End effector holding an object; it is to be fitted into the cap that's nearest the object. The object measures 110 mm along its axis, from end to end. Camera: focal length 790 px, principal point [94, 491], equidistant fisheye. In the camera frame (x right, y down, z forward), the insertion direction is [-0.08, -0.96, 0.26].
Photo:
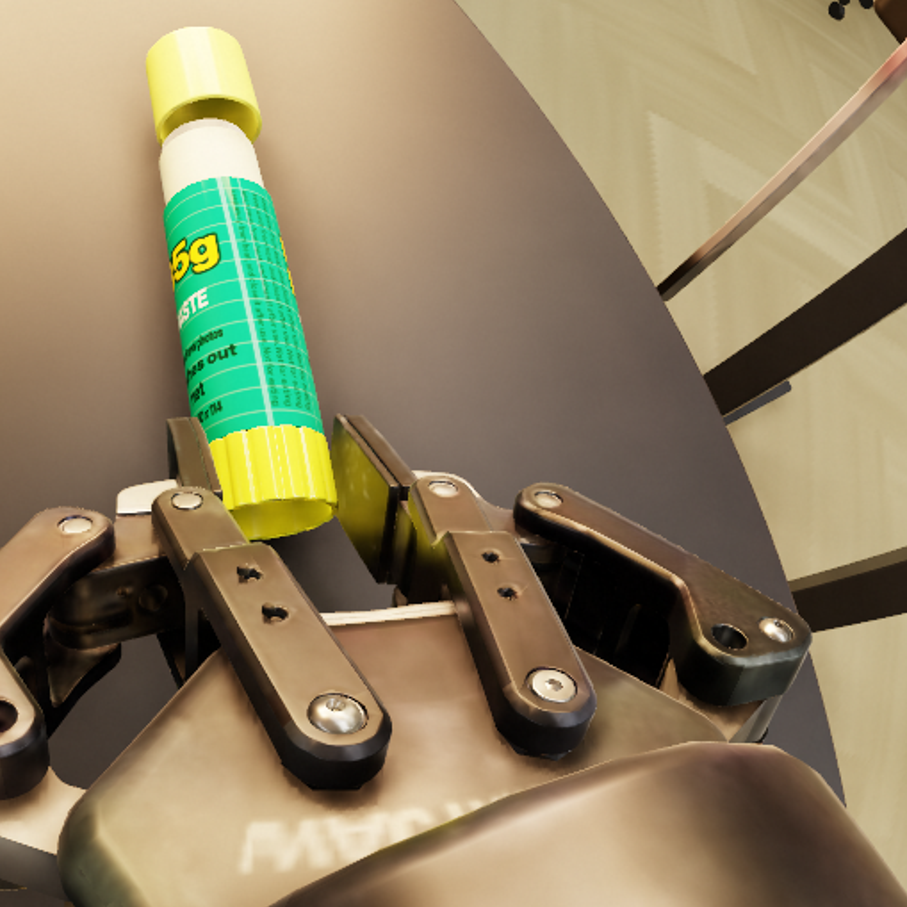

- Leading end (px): [204, 148]
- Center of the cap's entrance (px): [209, 130]
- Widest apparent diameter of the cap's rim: 98 px
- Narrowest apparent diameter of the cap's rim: 61 px
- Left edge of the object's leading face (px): [161, 156]
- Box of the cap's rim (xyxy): [161, 98, 257, 160]
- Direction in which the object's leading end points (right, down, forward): [-0.07, -0.94, 0.34]
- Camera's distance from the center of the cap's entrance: 23.1 cm
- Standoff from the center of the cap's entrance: 4 mm
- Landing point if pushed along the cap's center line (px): [202, 138]
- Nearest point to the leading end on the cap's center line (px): [211, 140]
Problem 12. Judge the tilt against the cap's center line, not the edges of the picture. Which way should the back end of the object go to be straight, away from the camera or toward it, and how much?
Away from the camera, 4 degrees.
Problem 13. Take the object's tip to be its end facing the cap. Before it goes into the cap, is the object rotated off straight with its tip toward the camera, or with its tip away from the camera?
It's rotated with its tip away from the camera.
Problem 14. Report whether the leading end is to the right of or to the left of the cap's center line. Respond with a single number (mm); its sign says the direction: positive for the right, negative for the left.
-2
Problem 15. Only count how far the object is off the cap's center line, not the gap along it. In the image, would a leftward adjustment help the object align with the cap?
No
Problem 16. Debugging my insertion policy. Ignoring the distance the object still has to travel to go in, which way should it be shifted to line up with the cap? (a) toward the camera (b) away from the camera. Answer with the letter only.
a
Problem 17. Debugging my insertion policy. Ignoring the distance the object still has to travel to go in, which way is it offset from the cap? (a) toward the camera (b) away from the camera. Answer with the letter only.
b
